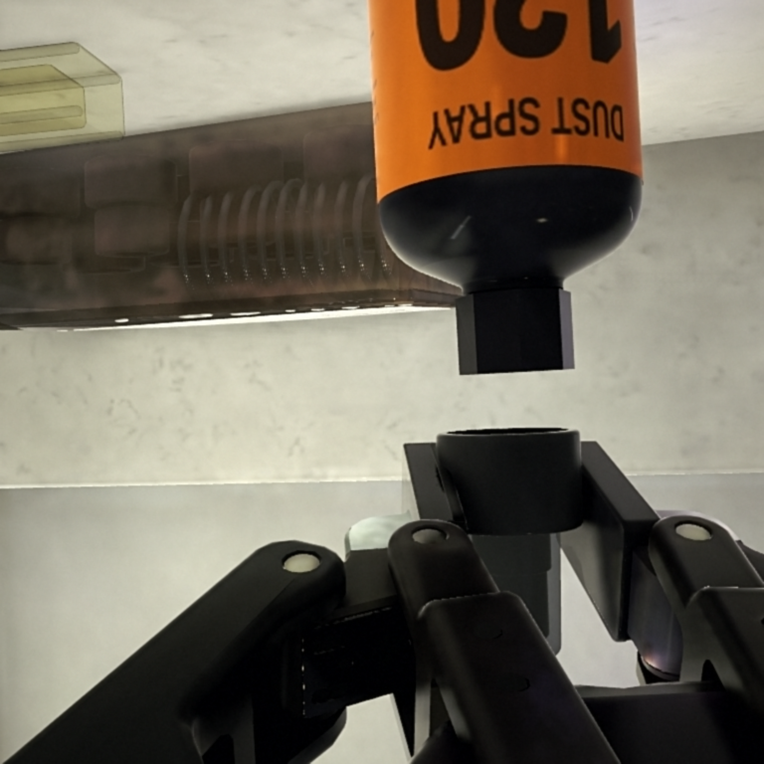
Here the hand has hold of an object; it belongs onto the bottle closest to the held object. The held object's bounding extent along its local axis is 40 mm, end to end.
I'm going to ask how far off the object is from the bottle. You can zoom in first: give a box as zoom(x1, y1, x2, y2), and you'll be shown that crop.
zoom(330, 350, 690, 710)
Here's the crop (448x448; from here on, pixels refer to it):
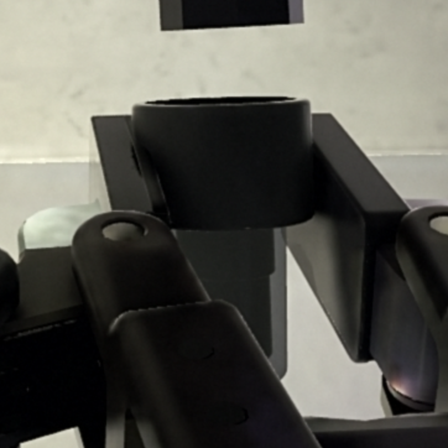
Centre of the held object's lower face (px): (219, 100)
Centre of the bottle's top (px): (231, 27)
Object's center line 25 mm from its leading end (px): (226, 271)
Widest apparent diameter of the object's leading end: 179 px
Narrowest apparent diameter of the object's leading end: 9 px
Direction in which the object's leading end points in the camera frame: [-0.04, -1.00, 0.01]
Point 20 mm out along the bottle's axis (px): (238, 163)
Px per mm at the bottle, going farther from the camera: 0.1
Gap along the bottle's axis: 10.6 mm
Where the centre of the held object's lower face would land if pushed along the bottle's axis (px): (216, 28)
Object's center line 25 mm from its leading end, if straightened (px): (229, 270)
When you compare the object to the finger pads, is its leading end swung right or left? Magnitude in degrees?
Left, 1°
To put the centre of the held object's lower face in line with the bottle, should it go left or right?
Right
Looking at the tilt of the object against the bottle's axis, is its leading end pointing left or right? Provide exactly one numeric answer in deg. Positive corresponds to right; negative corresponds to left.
+1
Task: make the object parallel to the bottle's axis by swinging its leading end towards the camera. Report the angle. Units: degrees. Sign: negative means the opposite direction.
+1
